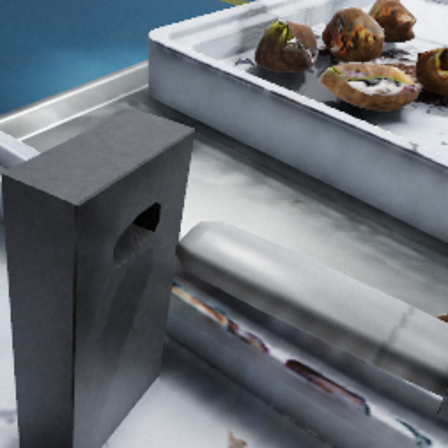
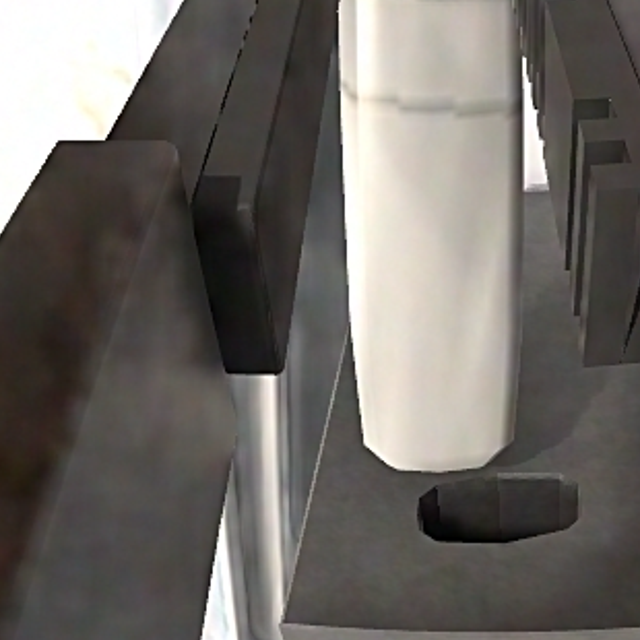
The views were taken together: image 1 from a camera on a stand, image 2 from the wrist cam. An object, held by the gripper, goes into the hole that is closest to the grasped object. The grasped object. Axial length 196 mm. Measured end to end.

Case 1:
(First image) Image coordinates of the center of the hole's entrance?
(138, 234)
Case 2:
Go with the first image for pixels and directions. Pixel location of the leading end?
(186, 236)
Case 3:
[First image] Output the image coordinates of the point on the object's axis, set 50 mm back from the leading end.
(363, 321)
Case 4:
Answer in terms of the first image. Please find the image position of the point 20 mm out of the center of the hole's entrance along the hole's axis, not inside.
(203, 262)
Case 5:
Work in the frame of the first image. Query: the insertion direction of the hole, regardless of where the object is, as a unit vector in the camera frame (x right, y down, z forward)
[-0.87, -0.36, 0.35]
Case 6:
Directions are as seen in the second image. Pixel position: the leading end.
(438, 460)
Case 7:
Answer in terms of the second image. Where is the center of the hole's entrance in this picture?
(500, 507)
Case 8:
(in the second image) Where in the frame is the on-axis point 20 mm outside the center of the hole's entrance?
(495, 415)
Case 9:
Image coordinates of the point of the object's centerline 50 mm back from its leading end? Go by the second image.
(436, 148)
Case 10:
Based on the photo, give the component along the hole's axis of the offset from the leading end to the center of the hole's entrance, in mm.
10.6 mm
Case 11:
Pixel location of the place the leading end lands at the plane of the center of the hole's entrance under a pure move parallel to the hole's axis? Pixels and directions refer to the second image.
(444, 506)
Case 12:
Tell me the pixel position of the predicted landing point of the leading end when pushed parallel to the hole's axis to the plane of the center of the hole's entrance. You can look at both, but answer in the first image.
(153, 222)
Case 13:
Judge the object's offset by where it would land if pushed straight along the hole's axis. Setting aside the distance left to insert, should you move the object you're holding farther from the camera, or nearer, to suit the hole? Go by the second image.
Nearer
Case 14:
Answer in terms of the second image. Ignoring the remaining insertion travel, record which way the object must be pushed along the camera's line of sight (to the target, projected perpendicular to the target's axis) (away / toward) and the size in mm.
Toward, 1.1 mm
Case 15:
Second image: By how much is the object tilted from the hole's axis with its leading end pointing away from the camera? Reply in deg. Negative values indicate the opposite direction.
-1
